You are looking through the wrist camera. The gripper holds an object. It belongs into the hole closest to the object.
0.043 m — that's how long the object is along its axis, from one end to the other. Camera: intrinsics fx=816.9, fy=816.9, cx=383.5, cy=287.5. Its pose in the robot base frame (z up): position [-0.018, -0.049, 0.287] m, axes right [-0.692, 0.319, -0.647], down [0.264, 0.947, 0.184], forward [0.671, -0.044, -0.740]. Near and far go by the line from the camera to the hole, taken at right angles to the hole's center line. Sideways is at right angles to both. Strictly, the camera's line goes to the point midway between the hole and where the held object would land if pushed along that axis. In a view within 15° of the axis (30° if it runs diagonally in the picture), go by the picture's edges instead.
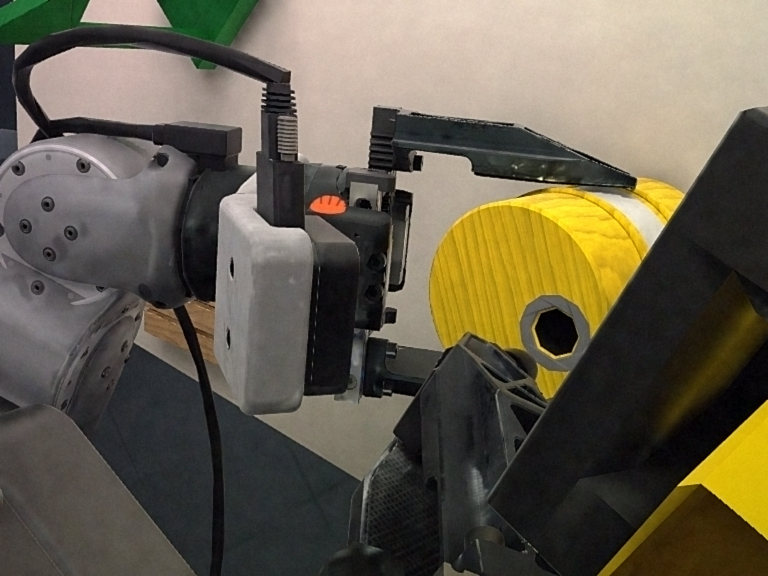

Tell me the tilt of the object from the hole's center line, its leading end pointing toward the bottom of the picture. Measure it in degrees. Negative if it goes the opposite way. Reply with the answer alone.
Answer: 0.5

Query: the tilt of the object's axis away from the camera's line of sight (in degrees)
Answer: 31.3

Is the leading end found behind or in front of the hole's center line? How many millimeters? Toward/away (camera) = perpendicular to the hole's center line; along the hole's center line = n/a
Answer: 6 mm in front

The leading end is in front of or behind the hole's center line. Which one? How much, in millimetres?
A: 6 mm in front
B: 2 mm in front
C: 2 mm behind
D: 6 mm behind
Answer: A

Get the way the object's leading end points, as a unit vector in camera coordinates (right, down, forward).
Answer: [0.60, -0.15, 0.78]

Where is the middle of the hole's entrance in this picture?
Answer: [554, 333]

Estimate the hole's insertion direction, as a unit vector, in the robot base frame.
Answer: [0.00, 0.00, -1.00]

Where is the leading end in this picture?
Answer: [521, 367]

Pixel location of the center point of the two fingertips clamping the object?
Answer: [454, 377]

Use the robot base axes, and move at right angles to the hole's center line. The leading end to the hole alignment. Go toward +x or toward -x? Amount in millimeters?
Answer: 6 mm +x

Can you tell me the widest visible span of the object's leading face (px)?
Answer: 42

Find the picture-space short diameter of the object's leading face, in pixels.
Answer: 36

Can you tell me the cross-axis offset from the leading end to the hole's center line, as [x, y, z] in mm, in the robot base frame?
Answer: [6.3, -3.5, 0.0]

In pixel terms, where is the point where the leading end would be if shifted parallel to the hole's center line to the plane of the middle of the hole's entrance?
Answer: [577, 340]

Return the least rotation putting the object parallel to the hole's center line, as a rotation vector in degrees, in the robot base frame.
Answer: [-1, 4, 0]

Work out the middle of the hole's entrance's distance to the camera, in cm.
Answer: 23.5 cm
